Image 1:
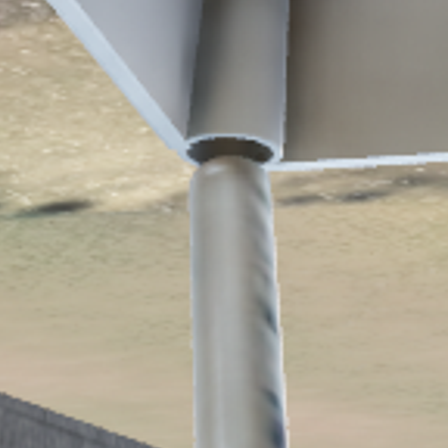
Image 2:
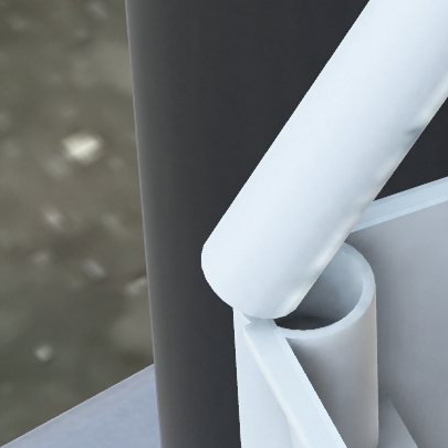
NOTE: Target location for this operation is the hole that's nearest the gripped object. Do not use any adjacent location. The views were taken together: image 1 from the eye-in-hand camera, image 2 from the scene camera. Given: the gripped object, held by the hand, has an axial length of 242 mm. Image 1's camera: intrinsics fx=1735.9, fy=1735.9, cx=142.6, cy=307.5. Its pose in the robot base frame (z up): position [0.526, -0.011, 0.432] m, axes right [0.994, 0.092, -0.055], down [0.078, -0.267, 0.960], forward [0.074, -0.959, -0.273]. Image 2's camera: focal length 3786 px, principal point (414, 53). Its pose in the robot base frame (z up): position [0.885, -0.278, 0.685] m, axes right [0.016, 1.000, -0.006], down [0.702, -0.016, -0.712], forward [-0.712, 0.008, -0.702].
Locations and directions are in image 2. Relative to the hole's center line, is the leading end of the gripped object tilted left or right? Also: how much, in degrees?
27° left
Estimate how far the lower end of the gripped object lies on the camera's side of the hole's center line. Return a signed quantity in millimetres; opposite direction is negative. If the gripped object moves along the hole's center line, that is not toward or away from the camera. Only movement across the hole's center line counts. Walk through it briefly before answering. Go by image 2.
Image 2: leading end at (251, 274), hole at (303, 285)
Image 1: leading end at (229, 185), hole at (229, 153)
Let g be the gap along the axis, d the offset away from image 2's camera, and s the offset to the right in image 2
s ≈ -6.6 mm
In image 2 it looks 1.6 mm out along the axis: 0.67 g + 0.74 d + 0.01 s = 1.6
In image 1 it looks 5.5 mm out along the axis: 0.93 g - 0.03 d - 0.36 s = 5.5
Solving: g = 3.3 mm, d = -0.8 mm
=> 0.8
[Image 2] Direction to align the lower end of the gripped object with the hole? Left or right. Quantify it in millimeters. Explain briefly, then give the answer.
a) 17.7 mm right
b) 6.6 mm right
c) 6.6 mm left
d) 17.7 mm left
Leading end at (251, 274), hole at (303, 285)
Gap along the axis ≈ 3.3 mm
Pushed straight in, it lands at (252, 292)
Its miss has a component of 51.8 px left
Scale that way ≈ 7.84 px/mm
Offset = 51.8 / 7.84 = 6.6 mm
=> b
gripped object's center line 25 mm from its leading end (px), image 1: (234, 289)
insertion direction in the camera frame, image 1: [0.05, -0.96, 0.27]
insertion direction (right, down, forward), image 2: [0.01, 0.71, 0.70]
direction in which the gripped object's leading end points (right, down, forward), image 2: [-0.45, 0.64, 0.63]
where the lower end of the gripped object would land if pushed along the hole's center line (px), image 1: (230, 167)
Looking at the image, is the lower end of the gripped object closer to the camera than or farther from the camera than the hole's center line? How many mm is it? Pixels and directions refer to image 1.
6.7 mm farther
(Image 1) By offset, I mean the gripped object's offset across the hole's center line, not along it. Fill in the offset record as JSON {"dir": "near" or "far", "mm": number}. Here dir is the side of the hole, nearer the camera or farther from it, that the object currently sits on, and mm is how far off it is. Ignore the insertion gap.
{"dir": "far", "mm": 6.7}
